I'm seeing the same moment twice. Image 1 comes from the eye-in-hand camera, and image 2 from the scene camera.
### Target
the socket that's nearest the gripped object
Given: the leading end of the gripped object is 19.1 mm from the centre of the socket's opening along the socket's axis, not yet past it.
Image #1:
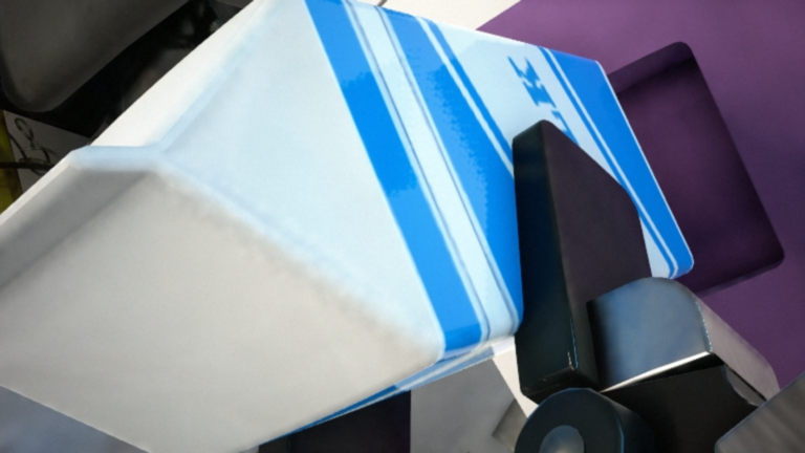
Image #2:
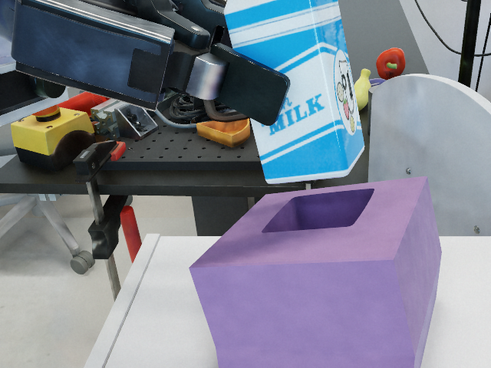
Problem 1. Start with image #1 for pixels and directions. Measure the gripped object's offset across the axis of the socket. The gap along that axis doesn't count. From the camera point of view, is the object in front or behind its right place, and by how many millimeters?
Behind, 6 mm
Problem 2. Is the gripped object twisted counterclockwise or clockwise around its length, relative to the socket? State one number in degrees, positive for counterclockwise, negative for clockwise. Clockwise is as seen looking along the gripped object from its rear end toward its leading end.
2
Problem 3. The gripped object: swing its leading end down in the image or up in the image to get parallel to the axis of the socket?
up
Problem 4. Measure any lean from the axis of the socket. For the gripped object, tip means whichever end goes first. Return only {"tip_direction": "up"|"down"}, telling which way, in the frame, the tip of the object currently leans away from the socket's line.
{"tip_direction": "down"}
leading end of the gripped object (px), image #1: [554, 208]
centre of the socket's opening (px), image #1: [625, 196]
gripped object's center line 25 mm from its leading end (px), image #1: [484, 215]
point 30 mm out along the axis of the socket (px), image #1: [560, 210]
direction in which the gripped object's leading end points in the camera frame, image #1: [0.57, -0.06, 0.82]
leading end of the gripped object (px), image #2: [317, 167]
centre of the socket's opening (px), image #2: [319, 209]
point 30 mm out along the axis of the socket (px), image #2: [304, 149]
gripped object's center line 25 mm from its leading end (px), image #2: [306, 115]
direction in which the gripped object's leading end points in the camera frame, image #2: [0.24, 0.93, 0.29]
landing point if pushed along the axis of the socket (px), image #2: [326, 204]
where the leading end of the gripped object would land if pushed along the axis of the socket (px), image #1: [595, 200]
